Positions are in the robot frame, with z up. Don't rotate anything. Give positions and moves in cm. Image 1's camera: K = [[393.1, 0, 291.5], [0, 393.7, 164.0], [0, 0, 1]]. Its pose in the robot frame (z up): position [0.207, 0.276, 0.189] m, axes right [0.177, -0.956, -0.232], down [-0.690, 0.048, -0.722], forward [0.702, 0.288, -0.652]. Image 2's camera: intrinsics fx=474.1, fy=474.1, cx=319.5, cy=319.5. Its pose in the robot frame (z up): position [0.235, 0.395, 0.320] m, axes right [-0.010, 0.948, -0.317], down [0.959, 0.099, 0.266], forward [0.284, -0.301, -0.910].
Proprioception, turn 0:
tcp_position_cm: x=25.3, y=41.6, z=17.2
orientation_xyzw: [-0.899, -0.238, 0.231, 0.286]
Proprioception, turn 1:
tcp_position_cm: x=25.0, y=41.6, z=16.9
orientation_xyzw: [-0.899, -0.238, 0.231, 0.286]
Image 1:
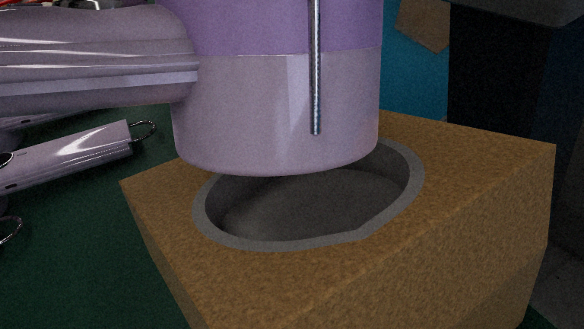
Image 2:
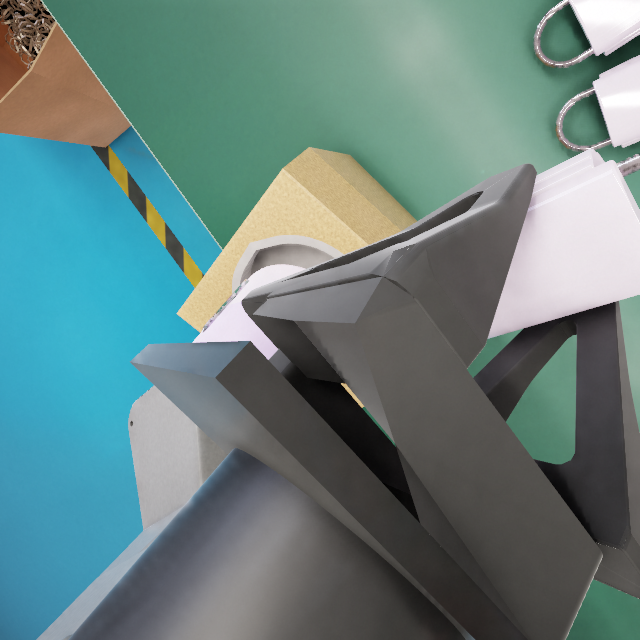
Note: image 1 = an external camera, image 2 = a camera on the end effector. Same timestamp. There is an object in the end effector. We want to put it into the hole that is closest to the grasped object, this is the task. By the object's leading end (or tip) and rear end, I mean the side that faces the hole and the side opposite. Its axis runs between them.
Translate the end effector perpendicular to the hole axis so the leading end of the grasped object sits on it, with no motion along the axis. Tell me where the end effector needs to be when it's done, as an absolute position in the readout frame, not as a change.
x=25.2, y=41.0, z=16.9
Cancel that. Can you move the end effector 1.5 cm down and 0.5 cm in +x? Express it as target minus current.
x=0.5, y=0.0, z=-1.5
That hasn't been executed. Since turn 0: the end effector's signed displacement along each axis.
x=-0.3, y=0.0, z=-0.3
